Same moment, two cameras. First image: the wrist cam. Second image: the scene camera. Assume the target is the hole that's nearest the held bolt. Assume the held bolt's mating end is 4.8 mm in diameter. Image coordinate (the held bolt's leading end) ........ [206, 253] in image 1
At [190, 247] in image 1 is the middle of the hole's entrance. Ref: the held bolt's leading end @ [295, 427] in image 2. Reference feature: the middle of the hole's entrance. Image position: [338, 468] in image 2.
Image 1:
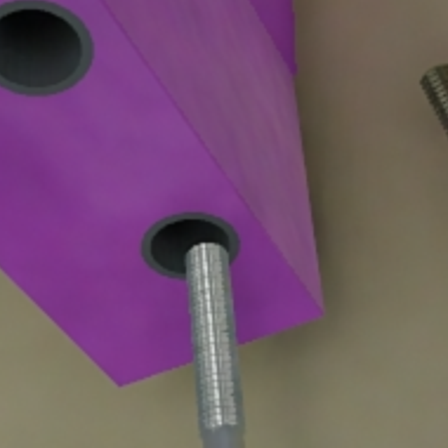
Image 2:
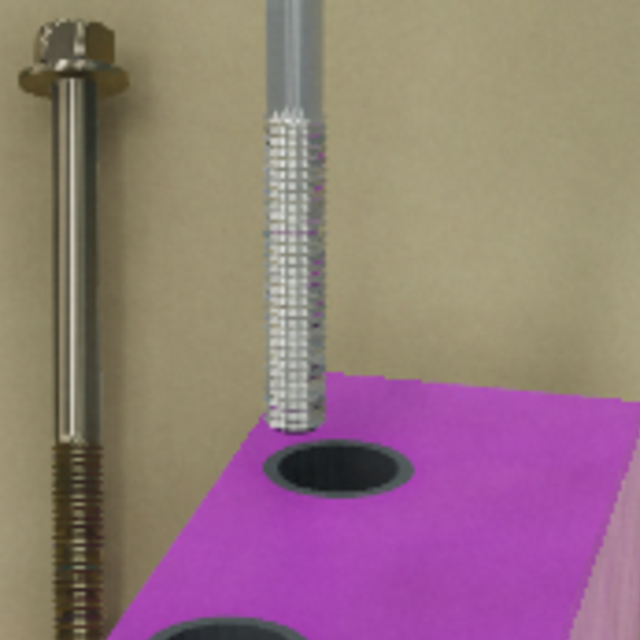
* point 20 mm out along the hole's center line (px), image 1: [198, 387]
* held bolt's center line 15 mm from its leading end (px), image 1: [216, 361]
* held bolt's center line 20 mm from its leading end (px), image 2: [295, 170]
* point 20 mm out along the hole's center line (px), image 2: [341, 217]
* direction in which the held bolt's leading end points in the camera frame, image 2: [0.00, 0.96, 0.30]
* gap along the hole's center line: 3.9 mm
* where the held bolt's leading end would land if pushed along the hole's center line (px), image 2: [294, 474]
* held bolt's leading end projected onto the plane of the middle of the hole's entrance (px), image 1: [204, 227]
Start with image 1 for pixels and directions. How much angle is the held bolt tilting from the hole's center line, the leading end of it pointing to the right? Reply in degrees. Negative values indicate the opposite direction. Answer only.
-1
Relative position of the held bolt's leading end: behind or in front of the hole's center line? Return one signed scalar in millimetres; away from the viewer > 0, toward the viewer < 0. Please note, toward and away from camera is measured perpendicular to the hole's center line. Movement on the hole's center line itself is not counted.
-3.1
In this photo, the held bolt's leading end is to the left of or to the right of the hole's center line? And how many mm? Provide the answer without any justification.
1.8 mm right
